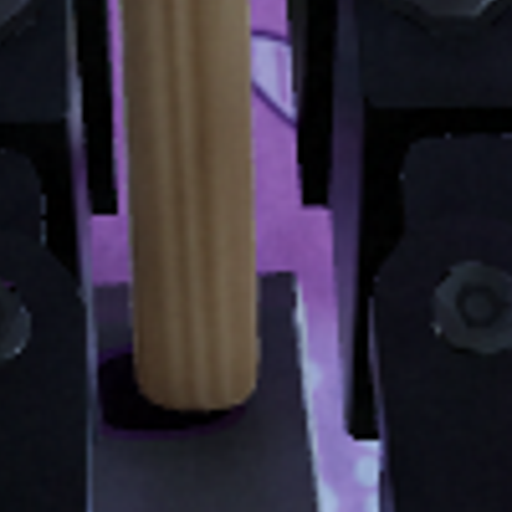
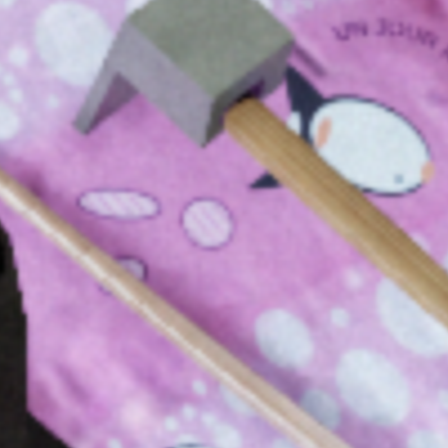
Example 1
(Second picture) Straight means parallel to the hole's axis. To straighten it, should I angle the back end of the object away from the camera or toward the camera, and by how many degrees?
Away from the camera, 7 degrees

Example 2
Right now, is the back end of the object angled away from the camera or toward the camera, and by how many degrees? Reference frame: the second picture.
Toward the camera, 7 degrees

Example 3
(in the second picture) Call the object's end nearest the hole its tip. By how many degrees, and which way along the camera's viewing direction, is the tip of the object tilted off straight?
7° away from the camera

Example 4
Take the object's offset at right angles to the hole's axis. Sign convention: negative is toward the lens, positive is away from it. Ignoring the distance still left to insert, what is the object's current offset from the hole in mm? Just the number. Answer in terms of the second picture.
-1.7

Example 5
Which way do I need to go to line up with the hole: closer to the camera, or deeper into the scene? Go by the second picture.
Deeper into the scene.

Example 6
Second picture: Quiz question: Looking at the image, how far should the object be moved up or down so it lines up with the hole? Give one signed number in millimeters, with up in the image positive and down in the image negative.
+2.4 mm

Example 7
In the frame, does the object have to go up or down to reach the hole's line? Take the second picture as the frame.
It has to go up in the frame.
